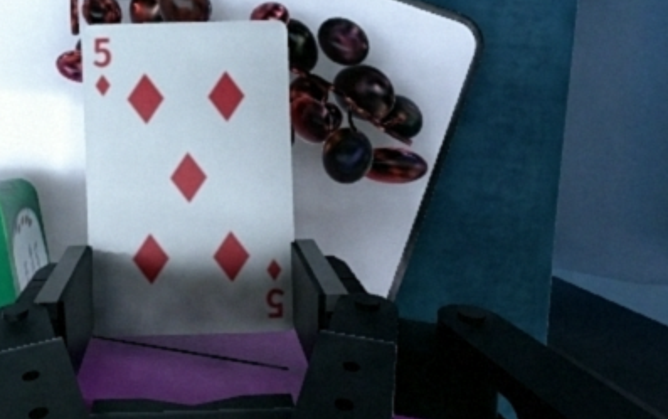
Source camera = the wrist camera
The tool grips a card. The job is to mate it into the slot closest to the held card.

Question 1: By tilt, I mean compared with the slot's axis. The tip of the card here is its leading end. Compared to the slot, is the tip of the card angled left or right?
Right.
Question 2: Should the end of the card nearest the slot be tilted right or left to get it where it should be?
left
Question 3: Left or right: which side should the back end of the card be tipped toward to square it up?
Right
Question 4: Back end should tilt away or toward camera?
toward
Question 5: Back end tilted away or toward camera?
away
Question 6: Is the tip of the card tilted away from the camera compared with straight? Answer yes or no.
no
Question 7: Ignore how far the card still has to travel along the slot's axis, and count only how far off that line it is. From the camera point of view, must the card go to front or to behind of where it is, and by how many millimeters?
To behind, 6.8 mm
